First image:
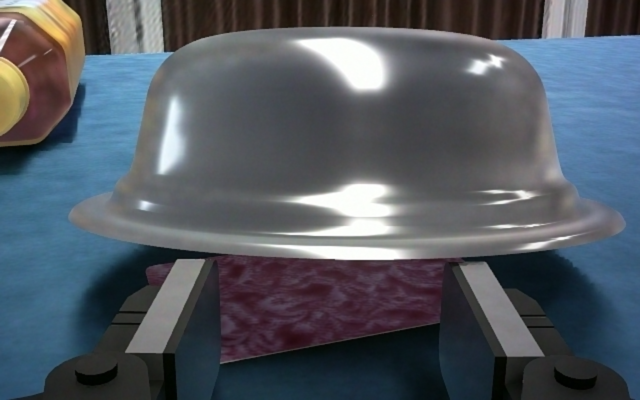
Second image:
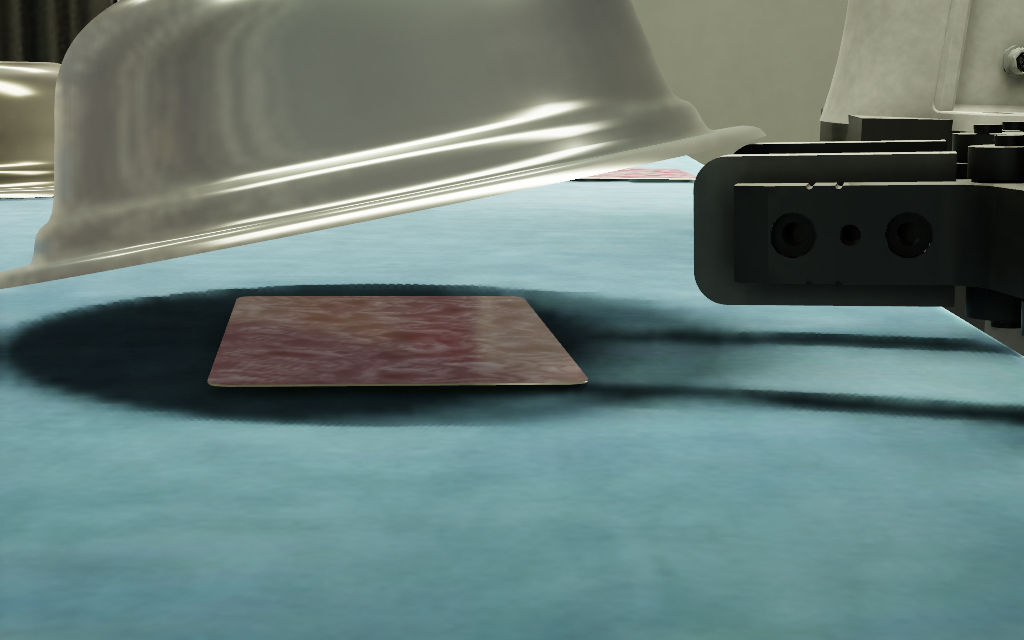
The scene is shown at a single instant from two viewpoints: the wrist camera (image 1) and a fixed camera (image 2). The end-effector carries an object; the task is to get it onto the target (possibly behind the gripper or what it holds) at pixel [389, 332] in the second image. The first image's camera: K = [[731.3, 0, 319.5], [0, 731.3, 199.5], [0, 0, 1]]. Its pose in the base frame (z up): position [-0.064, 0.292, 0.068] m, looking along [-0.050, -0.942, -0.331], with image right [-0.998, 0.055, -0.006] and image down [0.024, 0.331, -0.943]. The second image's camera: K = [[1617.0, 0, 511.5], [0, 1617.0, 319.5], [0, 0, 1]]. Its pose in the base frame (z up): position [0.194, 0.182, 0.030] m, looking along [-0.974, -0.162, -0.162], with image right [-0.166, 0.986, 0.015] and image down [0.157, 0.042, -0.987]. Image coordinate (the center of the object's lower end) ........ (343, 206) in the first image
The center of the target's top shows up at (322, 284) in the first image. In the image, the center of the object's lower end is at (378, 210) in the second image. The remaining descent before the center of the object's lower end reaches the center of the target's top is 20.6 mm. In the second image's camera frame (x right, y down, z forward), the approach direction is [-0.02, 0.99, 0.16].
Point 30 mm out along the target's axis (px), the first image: (321, 177)
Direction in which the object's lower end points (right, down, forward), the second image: [0.19, 0.98, 0.10]

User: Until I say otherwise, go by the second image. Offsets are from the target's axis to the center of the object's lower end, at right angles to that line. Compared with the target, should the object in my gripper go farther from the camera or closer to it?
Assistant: It should go closer to the camera.
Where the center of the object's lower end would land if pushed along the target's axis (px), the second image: (377, 326)
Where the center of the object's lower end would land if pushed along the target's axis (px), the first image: (343, 278)
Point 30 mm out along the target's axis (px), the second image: (390, 159)

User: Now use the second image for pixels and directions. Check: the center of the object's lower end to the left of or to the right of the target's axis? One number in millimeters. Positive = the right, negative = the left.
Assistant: -2

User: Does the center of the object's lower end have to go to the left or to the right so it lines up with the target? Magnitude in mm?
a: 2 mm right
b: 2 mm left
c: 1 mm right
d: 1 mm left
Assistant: a
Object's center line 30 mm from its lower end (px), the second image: (343, 40)

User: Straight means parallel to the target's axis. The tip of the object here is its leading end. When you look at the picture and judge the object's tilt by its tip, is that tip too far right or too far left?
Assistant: The tip is too far right.

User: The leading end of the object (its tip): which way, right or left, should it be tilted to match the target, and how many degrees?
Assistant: Left, 11.6°
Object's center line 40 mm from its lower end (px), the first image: (345, 51)

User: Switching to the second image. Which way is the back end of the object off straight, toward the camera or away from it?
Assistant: Away from the camera, by 4.5°.

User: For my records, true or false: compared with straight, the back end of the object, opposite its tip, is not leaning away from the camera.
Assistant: False
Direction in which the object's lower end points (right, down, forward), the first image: [-0.01, 0.99, 0.12]
